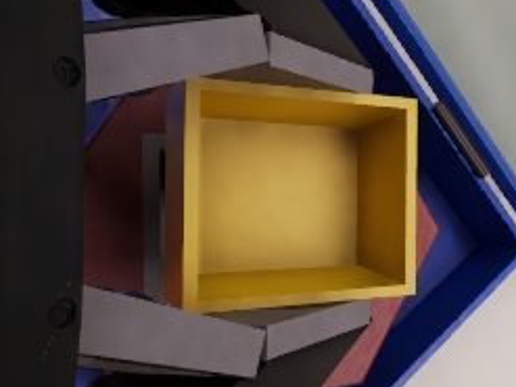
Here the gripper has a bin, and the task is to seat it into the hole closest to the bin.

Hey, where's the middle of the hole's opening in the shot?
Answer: [266, 238]

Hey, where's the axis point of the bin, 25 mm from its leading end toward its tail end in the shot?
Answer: [308, 196]

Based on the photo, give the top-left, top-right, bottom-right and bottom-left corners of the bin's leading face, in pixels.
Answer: [166, 92], [374, 110], [373, 283], [163, 299]

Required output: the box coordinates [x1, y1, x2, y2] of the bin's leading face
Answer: [163, 92, 374, 299]

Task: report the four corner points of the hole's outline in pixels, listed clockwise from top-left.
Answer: [159, 147], [353, 153], [355, 314], [161, 340]

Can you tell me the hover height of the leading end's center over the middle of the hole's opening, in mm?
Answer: 25.0 mm

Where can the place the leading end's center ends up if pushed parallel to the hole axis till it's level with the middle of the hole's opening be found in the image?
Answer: [248, 196]

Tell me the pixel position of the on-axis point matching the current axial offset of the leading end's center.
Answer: [297, 242]

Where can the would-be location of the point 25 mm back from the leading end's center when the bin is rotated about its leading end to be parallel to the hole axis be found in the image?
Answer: [316, 195]

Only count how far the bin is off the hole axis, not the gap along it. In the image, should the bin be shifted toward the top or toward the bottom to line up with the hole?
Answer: Toward the bottom

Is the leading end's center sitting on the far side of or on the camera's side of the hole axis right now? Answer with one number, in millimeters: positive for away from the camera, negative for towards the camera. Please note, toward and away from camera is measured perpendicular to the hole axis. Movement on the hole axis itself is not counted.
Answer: -5.3

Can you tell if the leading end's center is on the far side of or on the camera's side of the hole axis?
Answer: camera's side

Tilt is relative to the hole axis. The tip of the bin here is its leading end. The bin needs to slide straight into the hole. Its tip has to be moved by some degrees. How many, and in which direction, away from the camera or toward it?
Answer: 4 degrees, toward the camera.
